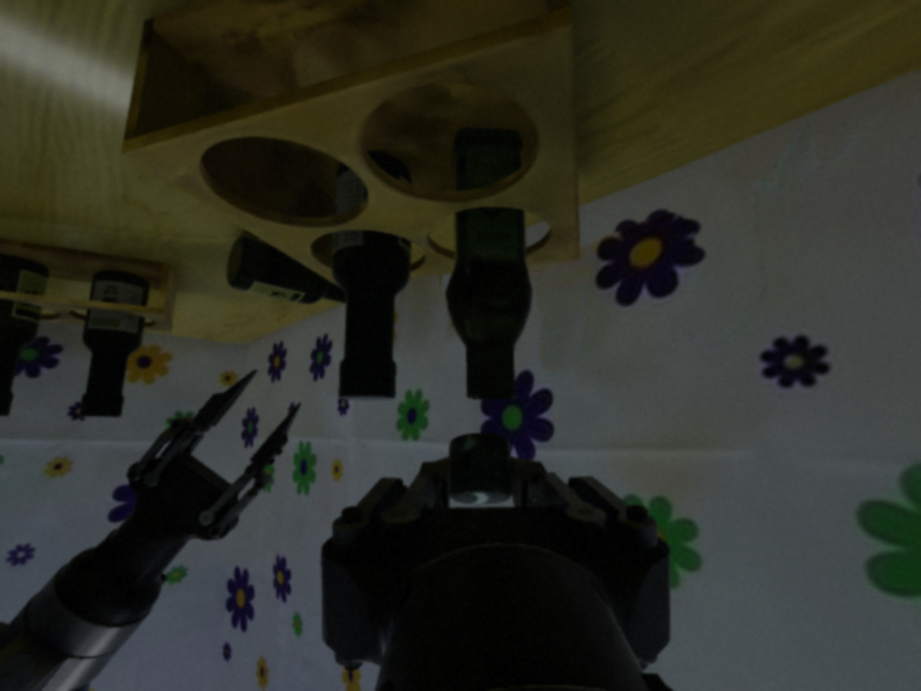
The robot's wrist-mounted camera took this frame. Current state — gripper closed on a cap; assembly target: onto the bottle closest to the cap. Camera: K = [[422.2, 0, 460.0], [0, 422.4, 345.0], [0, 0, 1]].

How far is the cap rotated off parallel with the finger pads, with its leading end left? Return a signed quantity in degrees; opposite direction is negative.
0

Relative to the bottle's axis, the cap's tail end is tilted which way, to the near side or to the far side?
Near side
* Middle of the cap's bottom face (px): (479, 441)
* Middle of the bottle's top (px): (491, 397)
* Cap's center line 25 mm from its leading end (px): (480, 490)
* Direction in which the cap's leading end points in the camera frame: [0.00, -0.85, 0.53]
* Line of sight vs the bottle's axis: 85°
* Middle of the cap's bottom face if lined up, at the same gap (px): (492, 441)
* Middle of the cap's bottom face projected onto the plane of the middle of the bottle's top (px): (478, 398)
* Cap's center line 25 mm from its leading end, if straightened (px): (480, 491)
